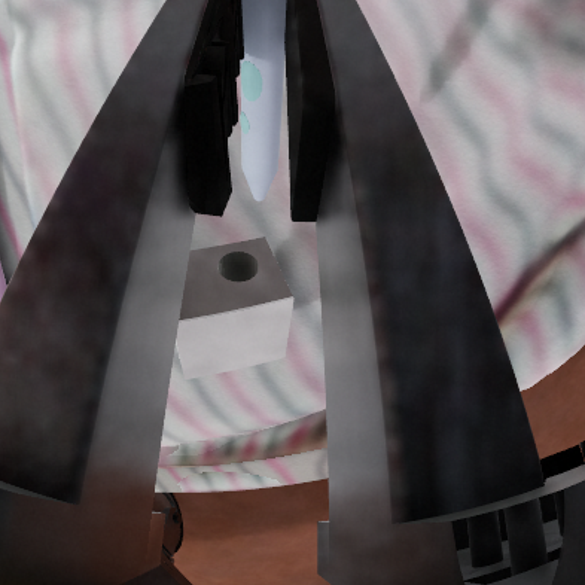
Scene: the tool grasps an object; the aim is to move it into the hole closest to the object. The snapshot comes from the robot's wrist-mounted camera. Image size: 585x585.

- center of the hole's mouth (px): (238, 266)
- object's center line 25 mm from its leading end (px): (261, 126)
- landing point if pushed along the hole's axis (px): (257, 251)
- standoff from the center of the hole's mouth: 21.9 mm
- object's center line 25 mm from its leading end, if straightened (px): (262, 116)

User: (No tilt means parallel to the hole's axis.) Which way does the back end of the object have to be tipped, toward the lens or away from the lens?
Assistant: Away from the lens

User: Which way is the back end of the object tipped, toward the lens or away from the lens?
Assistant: Toward the lens

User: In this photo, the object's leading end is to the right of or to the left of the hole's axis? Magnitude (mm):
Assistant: 5.4 mm right

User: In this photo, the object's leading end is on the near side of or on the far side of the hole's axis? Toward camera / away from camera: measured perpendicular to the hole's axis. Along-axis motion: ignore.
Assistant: far side

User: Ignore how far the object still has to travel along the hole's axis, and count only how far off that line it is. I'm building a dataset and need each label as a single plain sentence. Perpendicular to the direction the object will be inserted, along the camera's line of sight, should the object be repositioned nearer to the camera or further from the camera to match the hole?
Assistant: It should be repositioned nearer to the camera.

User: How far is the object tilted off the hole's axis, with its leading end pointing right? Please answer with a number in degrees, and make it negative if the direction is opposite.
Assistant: 1
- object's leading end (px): (259, 197)
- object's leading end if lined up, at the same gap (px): (238, 211)
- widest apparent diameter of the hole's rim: 41 px
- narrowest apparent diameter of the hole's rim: 30 px
